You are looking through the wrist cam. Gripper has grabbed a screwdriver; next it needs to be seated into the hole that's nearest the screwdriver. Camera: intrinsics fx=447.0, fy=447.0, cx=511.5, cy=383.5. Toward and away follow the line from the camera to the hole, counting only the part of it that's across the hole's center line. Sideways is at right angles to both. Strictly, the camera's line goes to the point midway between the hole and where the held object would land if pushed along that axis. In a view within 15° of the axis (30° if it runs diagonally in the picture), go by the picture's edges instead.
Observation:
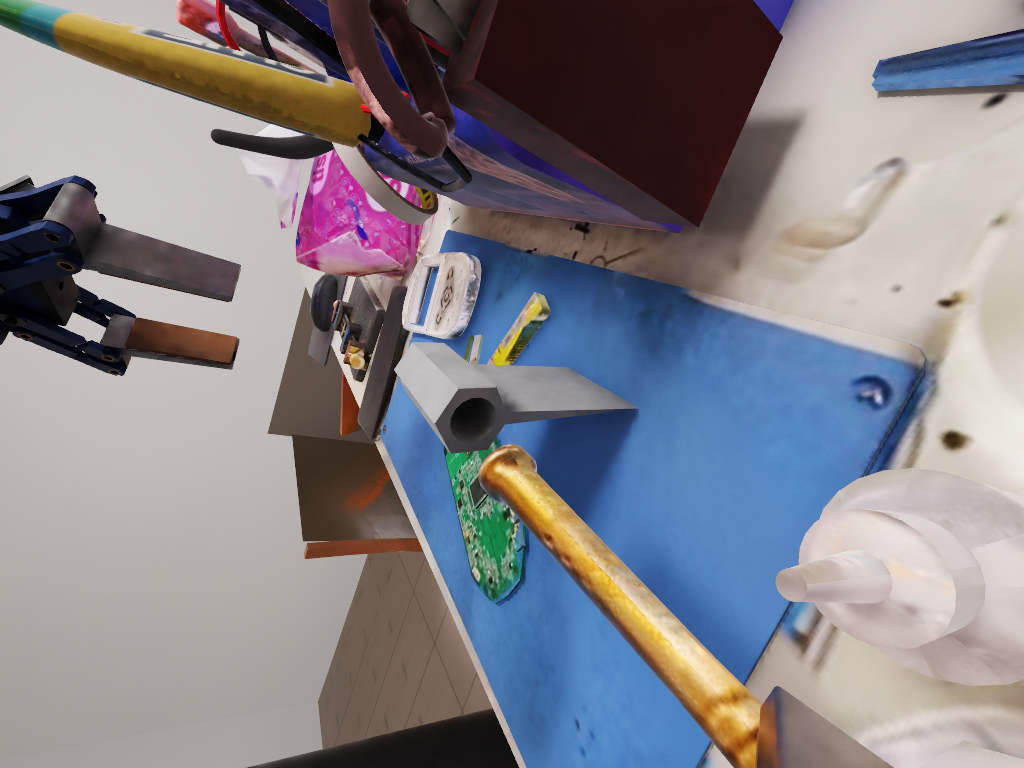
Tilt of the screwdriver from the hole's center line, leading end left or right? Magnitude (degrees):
1° left
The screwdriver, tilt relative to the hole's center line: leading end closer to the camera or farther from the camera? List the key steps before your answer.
If it were straight, the screwdriver would be seen about 41° from end-on
It's seen about 48° from end-on
Its rear end leans 48 - 41 = 7° farther from the camera, so its leading end points closer to the camera
So: closer
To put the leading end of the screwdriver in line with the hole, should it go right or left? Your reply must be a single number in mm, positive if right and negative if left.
2.8
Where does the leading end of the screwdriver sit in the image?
(500, 465)
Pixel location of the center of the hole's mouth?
(473, 420)
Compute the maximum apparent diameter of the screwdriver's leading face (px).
56
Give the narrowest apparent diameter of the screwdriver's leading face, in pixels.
37
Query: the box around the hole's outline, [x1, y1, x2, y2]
[450, 397, 495, 443]
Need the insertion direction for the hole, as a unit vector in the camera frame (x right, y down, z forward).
[-0.45, -0.35, 0.82]
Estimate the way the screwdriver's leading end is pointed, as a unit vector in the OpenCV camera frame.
[-0.52, -0.42, 0.74]
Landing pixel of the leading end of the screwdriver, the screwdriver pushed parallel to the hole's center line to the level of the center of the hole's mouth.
(467, 427)
